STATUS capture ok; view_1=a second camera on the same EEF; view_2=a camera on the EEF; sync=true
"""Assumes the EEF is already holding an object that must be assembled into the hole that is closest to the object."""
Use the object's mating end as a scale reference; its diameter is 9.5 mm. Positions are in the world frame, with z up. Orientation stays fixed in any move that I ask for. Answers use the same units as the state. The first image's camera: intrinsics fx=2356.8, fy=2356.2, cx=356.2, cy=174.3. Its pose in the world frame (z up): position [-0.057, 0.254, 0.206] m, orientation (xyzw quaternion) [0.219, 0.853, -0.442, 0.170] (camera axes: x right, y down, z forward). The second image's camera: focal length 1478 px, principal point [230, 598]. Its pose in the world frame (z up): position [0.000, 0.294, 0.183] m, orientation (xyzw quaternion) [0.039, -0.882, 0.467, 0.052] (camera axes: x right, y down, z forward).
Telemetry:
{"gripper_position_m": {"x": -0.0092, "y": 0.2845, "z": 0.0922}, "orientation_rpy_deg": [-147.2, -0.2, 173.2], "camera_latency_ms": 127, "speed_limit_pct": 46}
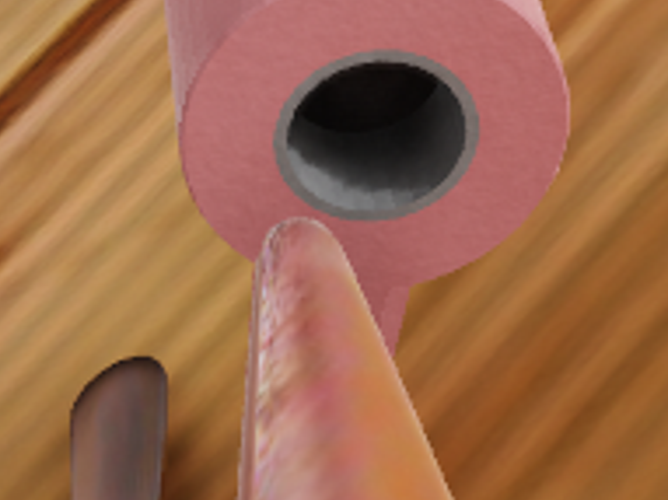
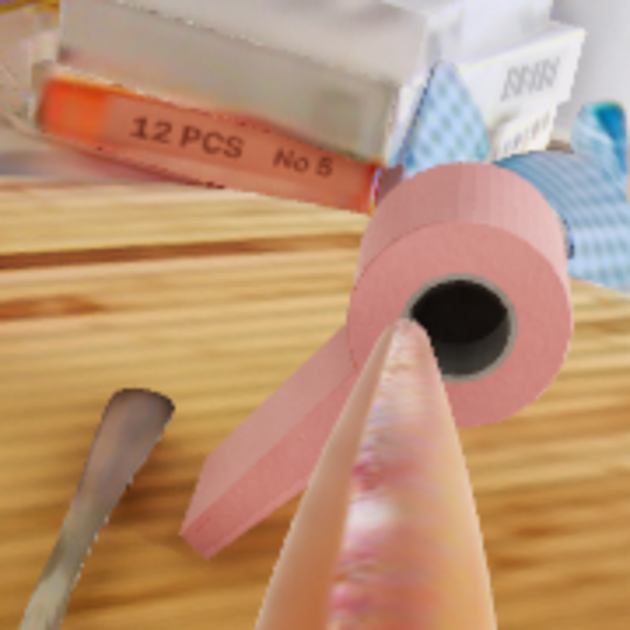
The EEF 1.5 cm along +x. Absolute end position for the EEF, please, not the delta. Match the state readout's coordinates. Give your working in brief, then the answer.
Now at {"x": -0.0092, "y": 0.2845, "z": 0.0922}
Move by {"x": 0.0150, "y": 0.0000, "z": 0.0000}
x: -0.0092 + 0.0150 = 0.0058
y: 0.2845 + 0.0000 = 0.2845
z: 0.0922 + 0.0000 = 0.0922
Answer: {"x": 0.0058, "y": 0.2845, "z": 0.0922}

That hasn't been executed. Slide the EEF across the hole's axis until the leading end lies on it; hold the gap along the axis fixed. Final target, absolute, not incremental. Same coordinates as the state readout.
{"x": -0.0171, "y": 0.2855, "z": 0.0902}
